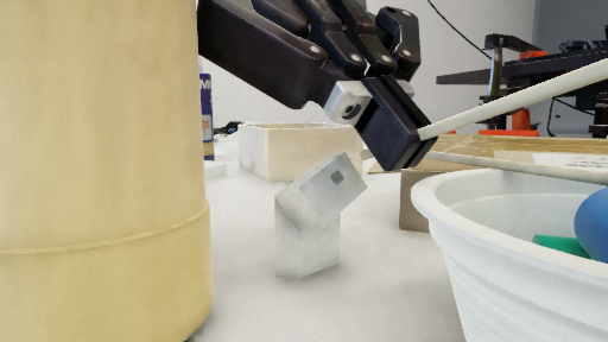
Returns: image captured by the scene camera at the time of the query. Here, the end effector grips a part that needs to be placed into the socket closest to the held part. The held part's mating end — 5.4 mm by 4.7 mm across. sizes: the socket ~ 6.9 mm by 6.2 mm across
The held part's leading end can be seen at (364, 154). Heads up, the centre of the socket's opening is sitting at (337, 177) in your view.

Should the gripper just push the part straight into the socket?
No. Roll the part 12.1° counterclockwise, as seen from its tail end. Shift the part 5.8 mm down in the image and 5.8 mm toward the camera. Then guide it straight in.

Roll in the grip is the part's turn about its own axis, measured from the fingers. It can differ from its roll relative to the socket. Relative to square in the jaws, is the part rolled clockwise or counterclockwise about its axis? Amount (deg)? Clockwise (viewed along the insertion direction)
Hard to tell from this view: probably between 16.0° clockwise and 16.0° counterclockwise. I'd look again from closer, or from another side.

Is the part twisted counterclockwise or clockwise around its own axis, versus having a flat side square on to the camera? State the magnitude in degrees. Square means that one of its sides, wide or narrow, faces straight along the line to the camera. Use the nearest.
Hard to tell from this view: somewhere between 11.0° clockwise and 21.0° counterclockwise. I'd look again from closer, or from another side.
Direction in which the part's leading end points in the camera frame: [-0.49, 0.19, 0.85]
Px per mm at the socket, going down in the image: 2.0
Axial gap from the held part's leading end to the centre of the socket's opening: 18.4 mm
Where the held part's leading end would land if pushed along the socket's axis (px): (341, 163)
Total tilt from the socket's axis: 1.0°
